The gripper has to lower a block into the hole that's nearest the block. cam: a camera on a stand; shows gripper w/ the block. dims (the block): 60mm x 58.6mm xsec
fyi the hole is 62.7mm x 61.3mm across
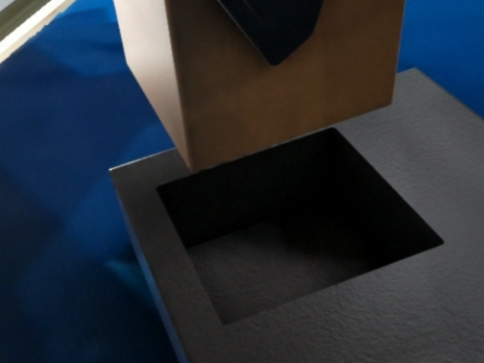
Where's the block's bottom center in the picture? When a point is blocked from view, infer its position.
(249, 83)

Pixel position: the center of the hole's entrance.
(286, 212)

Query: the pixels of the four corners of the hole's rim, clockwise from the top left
(154, 187), (334, 126), (446, 243), (223, 326)

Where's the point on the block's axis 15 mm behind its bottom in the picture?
(247, 39)

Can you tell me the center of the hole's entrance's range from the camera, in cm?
19.7 cm

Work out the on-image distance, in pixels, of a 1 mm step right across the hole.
3.5

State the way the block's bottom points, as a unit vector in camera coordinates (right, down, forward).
[0.12, 0.69, 0.71]

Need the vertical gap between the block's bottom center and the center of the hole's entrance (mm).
26.4 mm

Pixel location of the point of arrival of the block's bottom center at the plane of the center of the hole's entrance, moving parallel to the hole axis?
(257, 153)

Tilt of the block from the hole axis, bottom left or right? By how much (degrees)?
left, 3°

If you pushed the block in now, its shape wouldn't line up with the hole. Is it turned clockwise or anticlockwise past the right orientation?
It's turned anticlockwise past it.

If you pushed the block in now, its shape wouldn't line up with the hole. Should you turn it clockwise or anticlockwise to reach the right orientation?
Turn it clockwise.

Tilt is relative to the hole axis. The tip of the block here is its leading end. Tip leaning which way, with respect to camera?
Away from the camera.

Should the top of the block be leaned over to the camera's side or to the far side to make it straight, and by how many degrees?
To the far side, 4 degrees.

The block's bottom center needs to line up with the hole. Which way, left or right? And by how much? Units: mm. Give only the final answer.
right, 6.7 mm

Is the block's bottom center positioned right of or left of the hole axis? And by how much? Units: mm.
left, 6.7 mm

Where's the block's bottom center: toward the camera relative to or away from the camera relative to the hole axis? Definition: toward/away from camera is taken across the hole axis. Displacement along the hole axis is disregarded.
away

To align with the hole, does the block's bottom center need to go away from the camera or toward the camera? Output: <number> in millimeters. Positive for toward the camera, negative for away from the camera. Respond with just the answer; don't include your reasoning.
29.5
